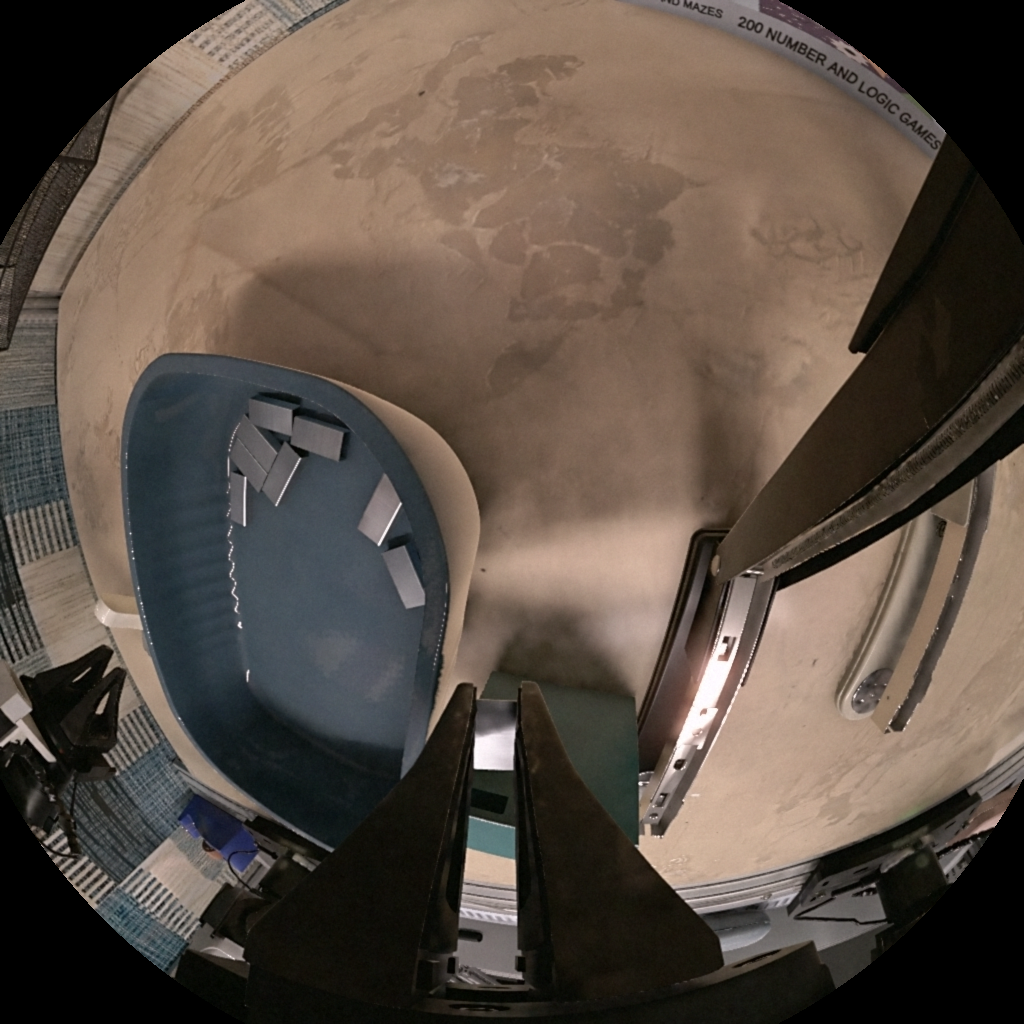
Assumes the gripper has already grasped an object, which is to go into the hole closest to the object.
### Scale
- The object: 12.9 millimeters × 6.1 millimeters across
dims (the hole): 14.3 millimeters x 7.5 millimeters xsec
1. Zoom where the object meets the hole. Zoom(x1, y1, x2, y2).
zoom(420, 670, 600, 850)
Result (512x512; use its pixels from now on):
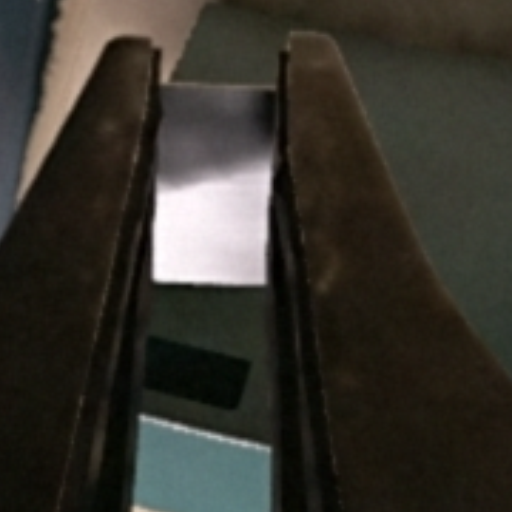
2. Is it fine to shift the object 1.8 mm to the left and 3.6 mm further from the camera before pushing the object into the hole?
Not yet. That move goes the wrong way. Tilt the object's back end 4° to the right and 5° nearer to the camera, pivoting on its leading end. Roll it 13° clockwise, as seen from its back end. Shift the object 1.8 mm to the left and 3.6 mm nearer to the camera. Then guide it straight in.
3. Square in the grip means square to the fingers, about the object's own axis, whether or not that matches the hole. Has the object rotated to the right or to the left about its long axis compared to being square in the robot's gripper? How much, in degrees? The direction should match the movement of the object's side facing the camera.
1° right
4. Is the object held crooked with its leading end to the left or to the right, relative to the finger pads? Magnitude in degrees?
1° left
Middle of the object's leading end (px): (213, 262)
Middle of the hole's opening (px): (181, 370)
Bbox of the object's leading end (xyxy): [149, 239, 277, 284]
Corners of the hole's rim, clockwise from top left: (129, 329), (252, 360), (236, 411), (109, 378)
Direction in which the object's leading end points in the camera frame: [-0.05, 0.98, 0.18]
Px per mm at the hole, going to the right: 9.1
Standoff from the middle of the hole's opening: 16.9 mm
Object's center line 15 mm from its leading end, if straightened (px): (227, 169)
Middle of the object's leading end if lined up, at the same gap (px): (192, 286)
